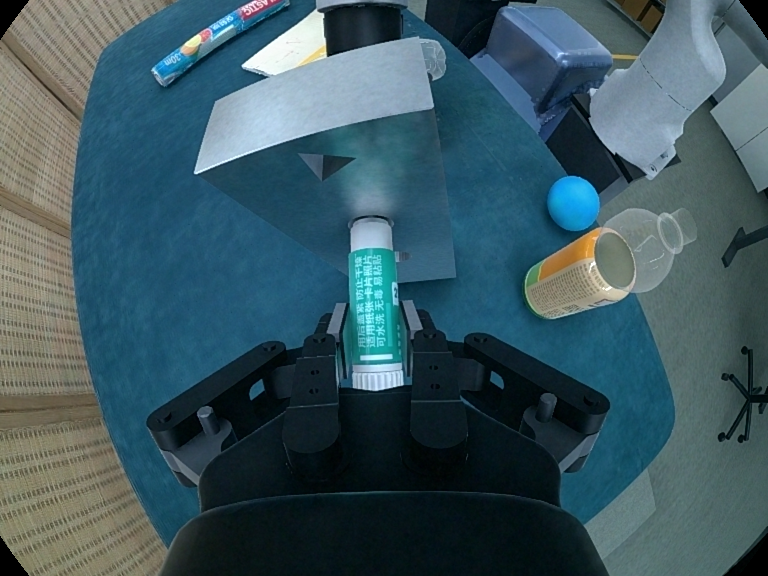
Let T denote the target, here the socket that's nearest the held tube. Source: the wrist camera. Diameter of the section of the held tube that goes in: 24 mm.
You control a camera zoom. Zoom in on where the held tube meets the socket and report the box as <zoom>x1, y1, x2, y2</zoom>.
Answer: <zoom>250, 140, 510, 400</zoom>
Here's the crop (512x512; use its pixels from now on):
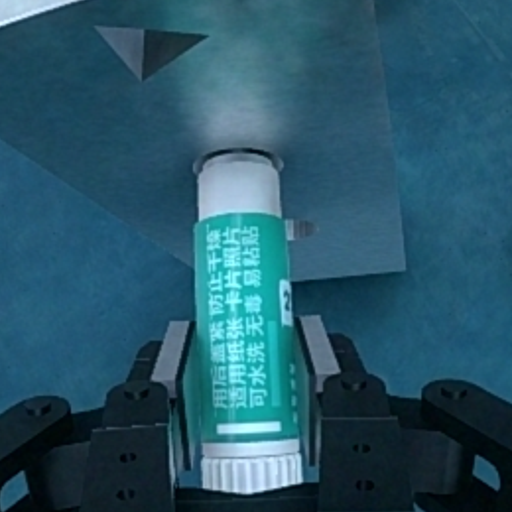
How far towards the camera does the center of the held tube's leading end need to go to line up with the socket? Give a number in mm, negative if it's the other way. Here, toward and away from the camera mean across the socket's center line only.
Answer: -4.0
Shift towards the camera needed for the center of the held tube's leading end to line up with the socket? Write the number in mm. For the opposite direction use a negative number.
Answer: -4.0
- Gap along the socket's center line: 1.5 mm
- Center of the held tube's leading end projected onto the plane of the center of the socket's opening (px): (237, 161)
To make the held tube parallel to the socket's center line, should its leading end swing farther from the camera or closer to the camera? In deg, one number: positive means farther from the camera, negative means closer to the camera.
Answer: 1
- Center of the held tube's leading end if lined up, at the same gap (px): (238, 172)
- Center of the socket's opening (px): (237, 167)
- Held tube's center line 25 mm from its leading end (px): (241, 256)
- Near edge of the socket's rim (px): (237, 148)
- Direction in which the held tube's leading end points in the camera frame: [-0.05, -0.98, 0.19]
